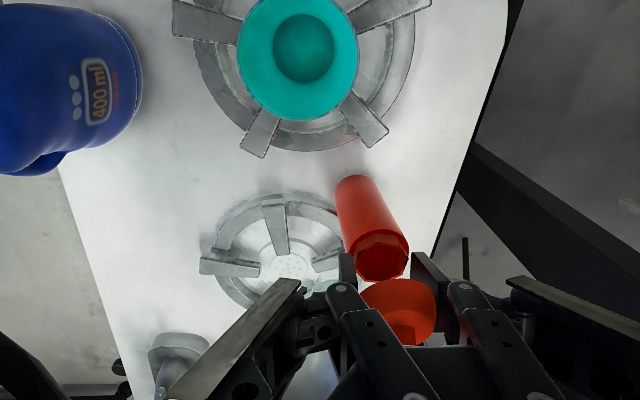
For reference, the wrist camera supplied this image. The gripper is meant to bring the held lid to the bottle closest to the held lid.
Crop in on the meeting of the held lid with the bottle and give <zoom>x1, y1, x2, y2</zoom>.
<zoom>280, 170, 470, 360</zoom>
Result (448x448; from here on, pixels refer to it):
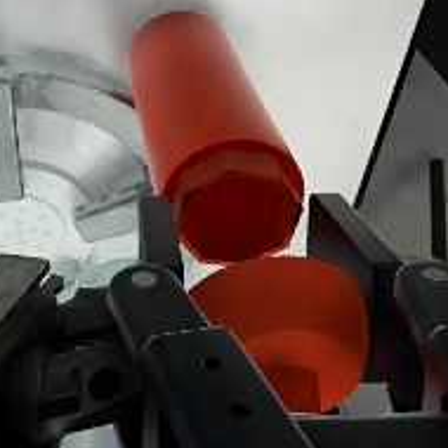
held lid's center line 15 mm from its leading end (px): (284, 393)
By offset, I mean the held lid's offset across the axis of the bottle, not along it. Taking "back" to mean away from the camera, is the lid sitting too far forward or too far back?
too far forward
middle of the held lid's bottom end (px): (266, 318)
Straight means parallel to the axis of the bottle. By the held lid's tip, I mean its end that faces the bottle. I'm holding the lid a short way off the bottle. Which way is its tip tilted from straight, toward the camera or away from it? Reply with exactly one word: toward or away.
toward
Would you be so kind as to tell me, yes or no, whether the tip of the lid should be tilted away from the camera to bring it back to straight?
Yes
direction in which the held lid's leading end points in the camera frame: [-0.01, -0.57, 0.82]
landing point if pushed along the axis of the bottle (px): (235, 209)
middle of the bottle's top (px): (237, 221)
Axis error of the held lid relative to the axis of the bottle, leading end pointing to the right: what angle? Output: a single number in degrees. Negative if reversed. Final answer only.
2
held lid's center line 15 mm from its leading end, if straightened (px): (285, 387)
